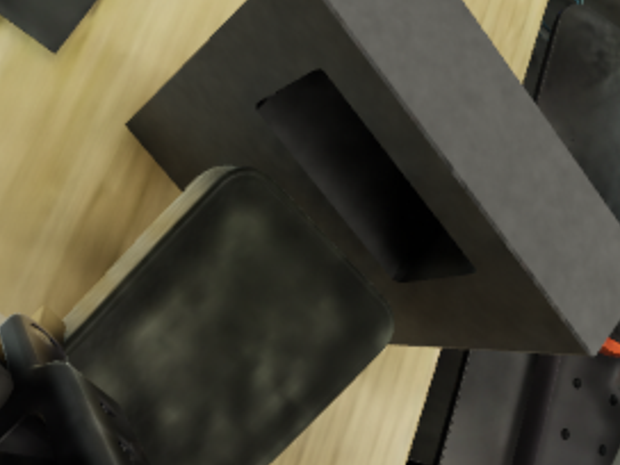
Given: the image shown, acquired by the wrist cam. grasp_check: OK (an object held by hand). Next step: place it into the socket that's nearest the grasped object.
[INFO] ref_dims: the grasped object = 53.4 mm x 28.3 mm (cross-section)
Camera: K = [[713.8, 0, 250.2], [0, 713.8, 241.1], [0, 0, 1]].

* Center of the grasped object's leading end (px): (314, 232)
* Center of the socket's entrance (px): (361, 186)
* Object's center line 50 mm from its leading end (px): (158, 392)
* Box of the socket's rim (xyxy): [253, 62, 481, 283]
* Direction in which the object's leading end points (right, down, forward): [0.70, -0.71, 0.10]
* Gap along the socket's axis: 11.0 mm
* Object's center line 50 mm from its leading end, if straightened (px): (159, 393)
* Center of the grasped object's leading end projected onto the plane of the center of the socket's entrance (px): (344, 202)

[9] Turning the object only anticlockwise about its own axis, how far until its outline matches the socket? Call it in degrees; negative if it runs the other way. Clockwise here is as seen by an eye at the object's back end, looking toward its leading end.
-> -0.6

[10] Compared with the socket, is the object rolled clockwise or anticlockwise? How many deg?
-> Anticlockwise, 0.6 degrees

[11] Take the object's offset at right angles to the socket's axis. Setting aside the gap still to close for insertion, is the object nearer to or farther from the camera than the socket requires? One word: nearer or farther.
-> farther

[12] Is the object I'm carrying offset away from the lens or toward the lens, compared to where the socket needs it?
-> It's offset away from the lens.

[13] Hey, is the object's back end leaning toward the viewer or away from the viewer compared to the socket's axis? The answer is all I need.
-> Away

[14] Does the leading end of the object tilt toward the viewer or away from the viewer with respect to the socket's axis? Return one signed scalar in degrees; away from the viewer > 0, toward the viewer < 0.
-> -15.4

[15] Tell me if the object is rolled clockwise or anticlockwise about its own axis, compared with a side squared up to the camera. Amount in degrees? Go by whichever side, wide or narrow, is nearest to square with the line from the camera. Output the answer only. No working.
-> Clockwise, 15.1 degrees
